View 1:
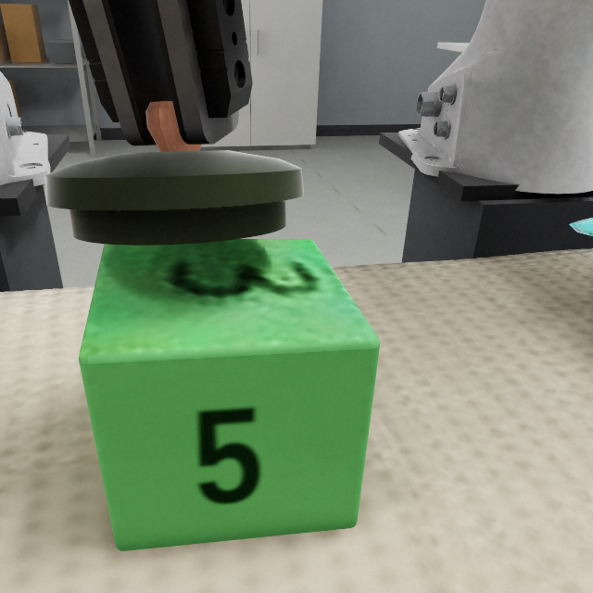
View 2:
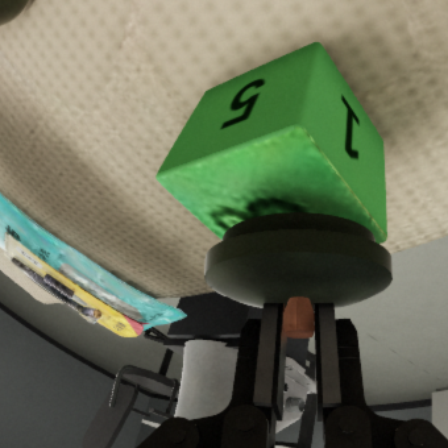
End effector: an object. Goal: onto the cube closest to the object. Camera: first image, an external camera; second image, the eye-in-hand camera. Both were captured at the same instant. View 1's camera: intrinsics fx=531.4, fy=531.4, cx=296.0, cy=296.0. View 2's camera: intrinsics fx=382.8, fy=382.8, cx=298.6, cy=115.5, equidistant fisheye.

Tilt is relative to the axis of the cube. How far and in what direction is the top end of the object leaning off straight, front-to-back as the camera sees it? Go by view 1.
14° away from the camera
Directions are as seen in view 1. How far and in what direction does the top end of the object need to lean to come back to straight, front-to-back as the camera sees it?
14° toward the camera
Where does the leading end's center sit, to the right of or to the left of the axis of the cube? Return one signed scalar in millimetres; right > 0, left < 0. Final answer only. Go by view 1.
-9.4
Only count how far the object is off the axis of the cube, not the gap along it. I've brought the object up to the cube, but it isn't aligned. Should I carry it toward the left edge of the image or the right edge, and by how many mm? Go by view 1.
The right edge, 9.4 mm
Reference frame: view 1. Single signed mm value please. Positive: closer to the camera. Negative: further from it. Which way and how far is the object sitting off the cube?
-9.3
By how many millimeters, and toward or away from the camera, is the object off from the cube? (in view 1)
9.3 mm away from the camera.
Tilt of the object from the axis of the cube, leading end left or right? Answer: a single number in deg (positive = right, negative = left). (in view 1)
1
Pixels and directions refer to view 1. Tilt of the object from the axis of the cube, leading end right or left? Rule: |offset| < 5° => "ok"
ok
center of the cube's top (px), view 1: (221,280)
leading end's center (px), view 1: (183,227)
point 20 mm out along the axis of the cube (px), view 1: (218,210)
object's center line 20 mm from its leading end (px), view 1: (177,151)
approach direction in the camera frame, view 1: [-0.03, 0.88, 0.48]
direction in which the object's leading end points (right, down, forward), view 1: [0.02, 0.96, 0.27]
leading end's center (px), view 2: (298,248)
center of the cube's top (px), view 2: (270,214)
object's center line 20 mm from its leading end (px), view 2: (298,300)
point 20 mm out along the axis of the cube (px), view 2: (259,256)
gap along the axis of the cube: 12.2 mm
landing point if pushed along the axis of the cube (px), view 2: (303,222)
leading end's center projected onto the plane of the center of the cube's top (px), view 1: (186,267)
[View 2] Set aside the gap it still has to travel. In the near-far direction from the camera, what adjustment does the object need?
Move it nearer the camera.
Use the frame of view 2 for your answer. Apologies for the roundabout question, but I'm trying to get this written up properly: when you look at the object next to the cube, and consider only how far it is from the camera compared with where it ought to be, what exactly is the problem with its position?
It's too far from the camera
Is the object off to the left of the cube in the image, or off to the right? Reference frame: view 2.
It's off to the right.
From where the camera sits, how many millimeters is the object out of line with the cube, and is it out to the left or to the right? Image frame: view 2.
13.2 mm, to the right
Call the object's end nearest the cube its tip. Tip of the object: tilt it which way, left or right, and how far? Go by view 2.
9° to the right
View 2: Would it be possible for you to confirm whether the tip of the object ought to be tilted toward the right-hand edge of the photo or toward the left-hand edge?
It ought to be tilted toward the right-hand edge.
